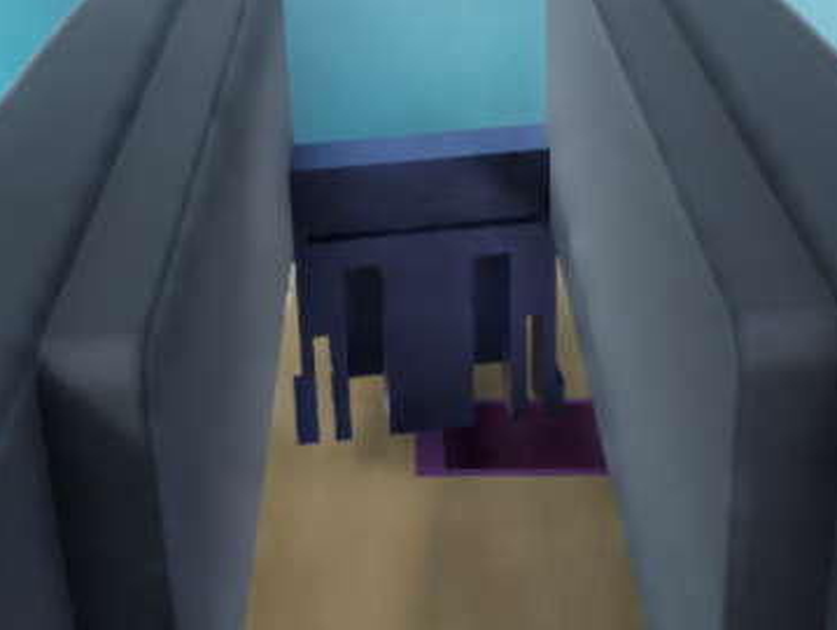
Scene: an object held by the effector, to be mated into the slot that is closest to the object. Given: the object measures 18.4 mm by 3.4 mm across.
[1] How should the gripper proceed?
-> Swing the object's back end 7 deg to the far side, pivoting on its leading end. Twist it 8 deg clockwise, as seen from its back end. Move the object 12 mm right and 4 mm to the far side. Then guide it straight in.
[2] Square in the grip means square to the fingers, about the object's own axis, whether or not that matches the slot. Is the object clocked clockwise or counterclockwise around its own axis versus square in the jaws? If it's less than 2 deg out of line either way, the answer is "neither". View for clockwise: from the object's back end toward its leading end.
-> Counterclockwise
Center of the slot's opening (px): (598, 434)
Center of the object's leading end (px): (428, 412)
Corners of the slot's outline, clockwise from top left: (442, 404), (740, 402), (771, 467), (445, 469)
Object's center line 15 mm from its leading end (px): (422, 222)
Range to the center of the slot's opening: 9.3 cm
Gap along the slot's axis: 4 mm
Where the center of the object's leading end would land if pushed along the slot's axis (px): (430, 466)
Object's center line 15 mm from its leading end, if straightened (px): (422, 209)
